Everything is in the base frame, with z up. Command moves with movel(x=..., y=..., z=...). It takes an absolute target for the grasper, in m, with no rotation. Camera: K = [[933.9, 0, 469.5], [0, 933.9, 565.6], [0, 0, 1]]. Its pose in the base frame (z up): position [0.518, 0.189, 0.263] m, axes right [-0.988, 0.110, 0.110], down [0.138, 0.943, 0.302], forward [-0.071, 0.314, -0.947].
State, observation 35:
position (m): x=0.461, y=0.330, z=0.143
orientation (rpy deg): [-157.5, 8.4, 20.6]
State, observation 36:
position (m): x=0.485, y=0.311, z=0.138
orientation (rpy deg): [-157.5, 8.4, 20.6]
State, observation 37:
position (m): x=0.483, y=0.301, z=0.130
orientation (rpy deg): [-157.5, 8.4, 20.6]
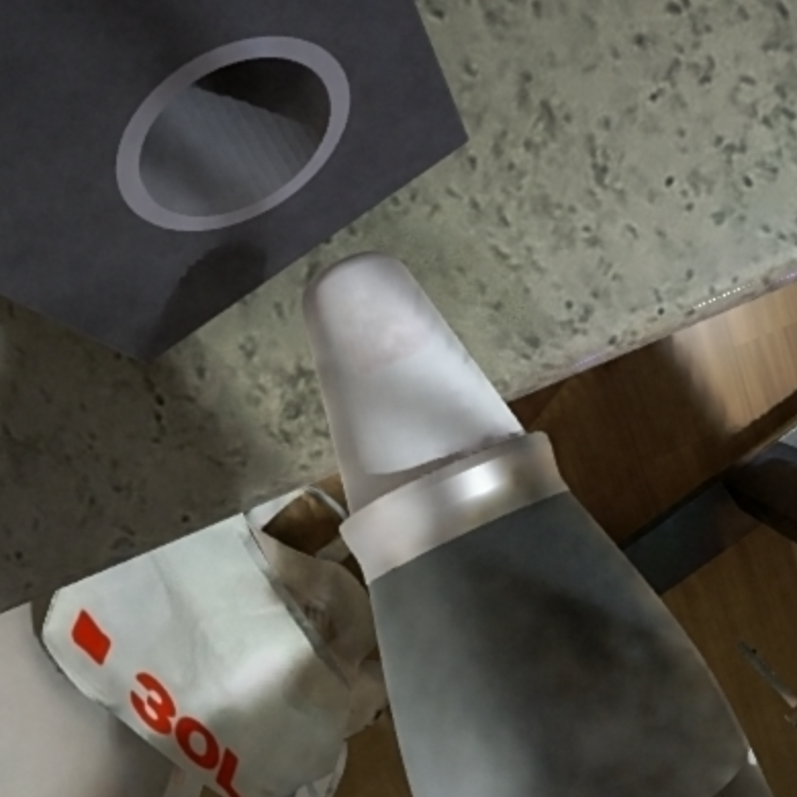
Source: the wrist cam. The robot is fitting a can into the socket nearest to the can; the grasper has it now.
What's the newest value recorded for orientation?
[-157.5, 8.4, 20.6]
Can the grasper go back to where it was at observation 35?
movel(x=0.461, y=0.330, z=0.143)
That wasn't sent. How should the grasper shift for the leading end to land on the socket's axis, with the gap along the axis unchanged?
movel(x=0.488, y=0.300, z=0.136)
